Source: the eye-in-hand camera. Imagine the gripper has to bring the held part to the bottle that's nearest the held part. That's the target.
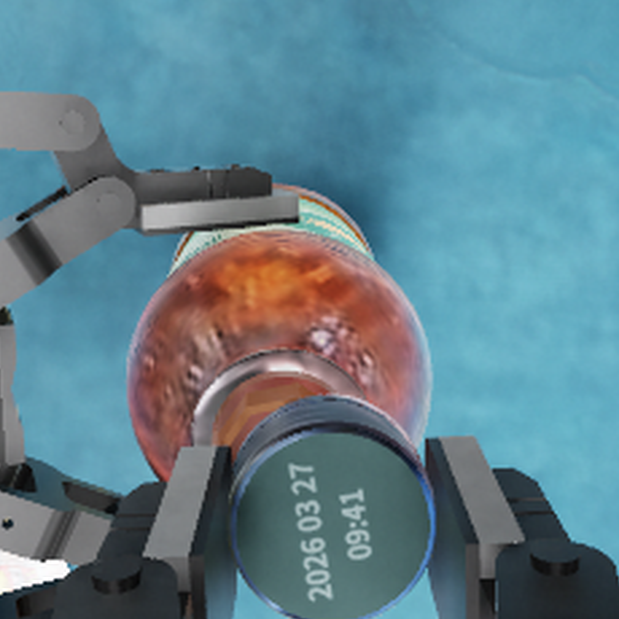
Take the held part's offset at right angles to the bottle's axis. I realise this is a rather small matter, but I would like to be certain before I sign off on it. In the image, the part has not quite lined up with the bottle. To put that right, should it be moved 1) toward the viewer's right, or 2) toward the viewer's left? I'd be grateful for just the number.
2
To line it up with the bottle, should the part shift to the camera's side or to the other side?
the other side
